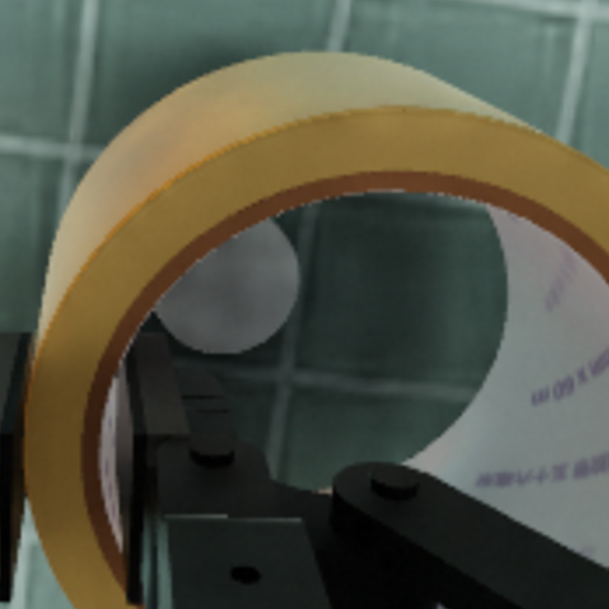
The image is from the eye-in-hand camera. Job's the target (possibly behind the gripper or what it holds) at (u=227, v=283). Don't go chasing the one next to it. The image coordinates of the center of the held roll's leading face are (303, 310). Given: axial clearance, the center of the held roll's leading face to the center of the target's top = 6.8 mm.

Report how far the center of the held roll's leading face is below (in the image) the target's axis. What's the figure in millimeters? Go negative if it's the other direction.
+4
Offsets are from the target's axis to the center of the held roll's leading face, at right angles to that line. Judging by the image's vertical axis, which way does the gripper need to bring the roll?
Up
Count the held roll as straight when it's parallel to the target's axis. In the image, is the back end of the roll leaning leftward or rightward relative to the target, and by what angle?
Leftward, 4°
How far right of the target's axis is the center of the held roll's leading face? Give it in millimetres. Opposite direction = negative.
+13
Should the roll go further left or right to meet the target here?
left
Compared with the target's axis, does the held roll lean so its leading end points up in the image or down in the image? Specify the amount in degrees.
Up, 7°
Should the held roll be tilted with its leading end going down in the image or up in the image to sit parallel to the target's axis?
Down
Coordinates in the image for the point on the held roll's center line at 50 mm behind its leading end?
(369, 443)
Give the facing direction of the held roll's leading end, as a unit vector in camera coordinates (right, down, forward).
[0.01, -0.26, 0.96]
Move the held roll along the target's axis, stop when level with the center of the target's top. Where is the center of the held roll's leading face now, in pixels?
(294, 300)
